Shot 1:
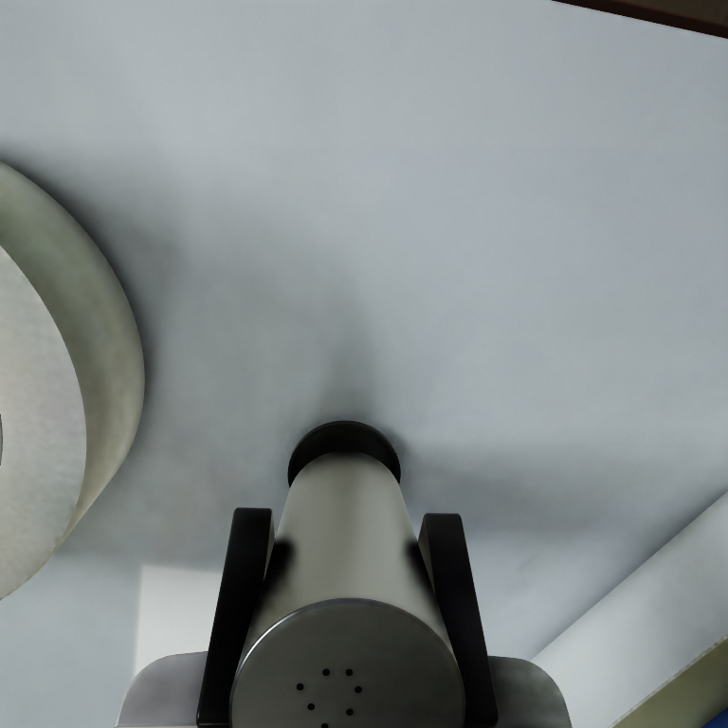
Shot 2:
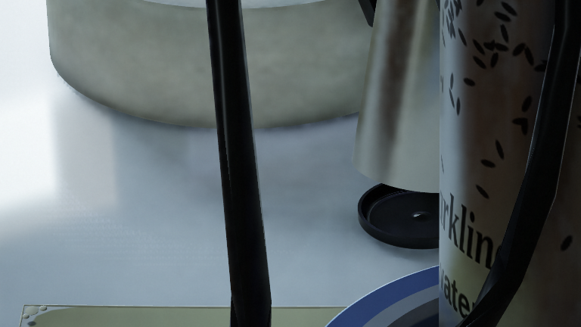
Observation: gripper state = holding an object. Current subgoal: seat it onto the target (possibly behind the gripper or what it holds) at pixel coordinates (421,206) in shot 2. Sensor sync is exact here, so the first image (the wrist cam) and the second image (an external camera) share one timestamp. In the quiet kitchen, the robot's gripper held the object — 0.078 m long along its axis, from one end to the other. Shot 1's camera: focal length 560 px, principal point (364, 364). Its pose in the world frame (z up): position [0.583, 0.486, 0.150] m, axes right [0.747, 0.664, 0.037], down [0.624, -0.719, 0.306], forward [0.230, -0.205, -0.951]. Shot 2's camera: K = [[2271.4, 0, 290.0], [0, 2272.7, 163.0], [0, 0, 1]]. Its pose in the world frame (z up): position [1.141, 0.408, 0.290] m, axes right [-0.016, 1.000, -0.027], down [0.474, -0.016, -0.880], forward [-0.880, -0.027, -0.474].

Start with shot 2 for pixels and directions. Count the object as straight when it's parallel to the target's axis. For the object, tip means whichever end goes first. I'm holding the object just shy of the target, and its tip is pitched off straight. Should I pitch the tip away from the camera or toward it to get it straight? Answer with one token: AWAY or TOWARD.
AWAY

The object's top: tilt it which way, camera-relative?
Toward the camera.

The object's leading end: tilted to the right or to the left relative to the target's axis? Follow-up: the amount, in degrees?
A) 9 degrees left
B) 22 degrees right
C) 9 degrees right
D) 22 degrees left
A

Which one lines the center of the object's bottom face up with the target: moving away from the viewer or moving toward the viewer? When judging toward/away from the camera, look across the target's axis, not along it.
away

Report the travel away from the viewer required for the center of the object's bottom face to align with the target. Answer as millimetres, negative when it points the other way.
2
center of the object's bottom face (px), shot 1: (345, 507)
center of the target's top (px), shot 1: (344, 475)
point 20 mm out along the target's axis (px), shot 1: (344, 514)
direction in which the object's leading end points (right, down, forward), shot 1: [-0.04, -0.10, 0.99]
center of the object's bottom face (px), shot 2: (413, 169)
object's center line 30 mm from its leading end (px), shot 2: (432, 56)
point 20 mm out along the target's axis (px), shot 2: (421, 137)
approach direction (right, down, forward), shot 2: [0.03, 0.88, 0.47]
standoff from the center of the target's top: 12 mm
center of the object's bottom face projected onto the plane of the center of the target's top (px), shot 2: (413, 210)
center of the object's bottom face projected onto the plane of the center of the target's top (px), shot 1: (344, 484)

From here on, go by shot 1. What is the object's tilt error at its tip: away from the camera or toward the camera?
The tip is off by 12° away from the camera.

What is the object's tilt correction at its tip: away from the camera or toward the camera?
The tip needs 12° toward the camera.
